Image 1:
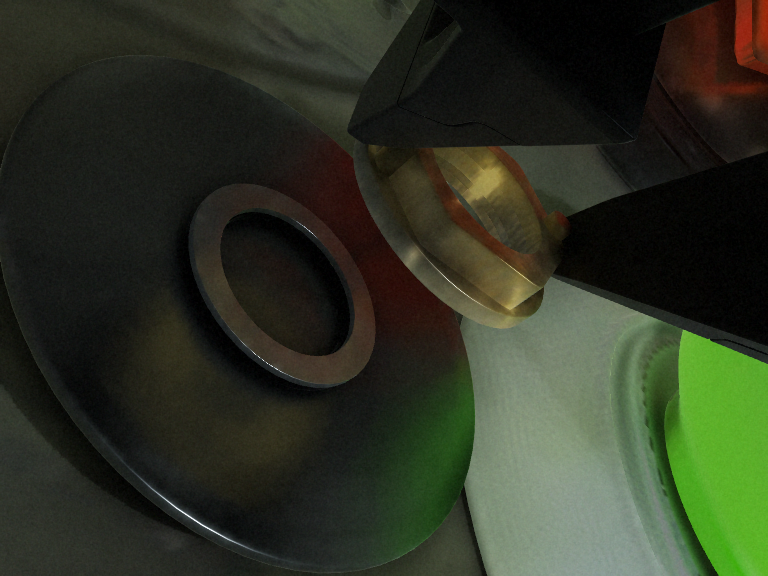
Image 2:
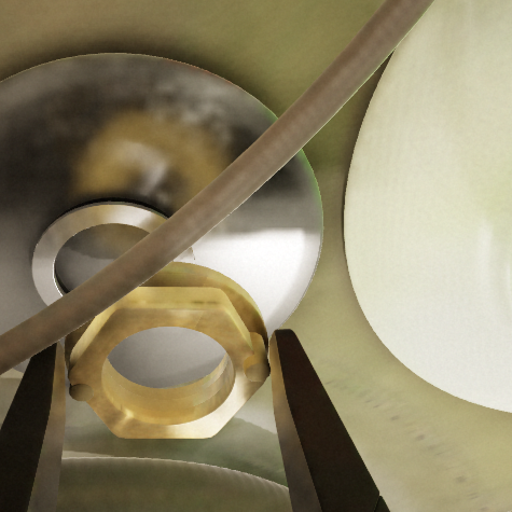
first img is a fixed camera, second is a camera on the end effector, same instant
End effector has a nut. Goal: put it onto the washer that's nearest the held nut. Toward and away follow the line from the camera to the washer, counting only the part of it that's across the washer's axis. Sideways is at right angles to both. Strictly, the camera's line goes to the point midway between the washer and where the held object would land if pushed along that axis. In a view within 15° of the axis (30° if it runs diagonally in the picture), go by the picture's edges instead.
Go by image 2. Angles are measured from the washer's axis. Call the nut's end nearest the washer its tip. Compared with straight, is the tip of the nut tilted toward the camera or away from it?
The tip is tilted 3° away from the camera.

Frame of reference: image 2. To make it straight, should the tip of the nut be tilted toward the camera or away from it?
The tip should be tilted 3° toward the camera.

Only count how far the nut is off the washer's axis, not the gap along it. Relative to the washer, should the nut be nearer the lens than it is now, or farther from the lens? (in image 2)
Farther

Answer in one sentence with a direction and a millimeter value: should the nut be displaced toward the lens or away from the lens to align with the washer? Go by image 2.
It should be displaced 3.1 mm away from the lens.

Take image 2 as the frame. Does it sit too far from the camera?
No.

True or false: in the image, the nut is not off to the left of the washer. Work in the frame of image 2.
True

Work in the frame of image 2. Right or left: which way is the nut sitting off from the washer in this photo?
right

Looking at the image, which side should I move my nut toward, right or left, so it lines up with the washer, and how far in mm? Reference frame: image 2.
Left, 12.6 mm
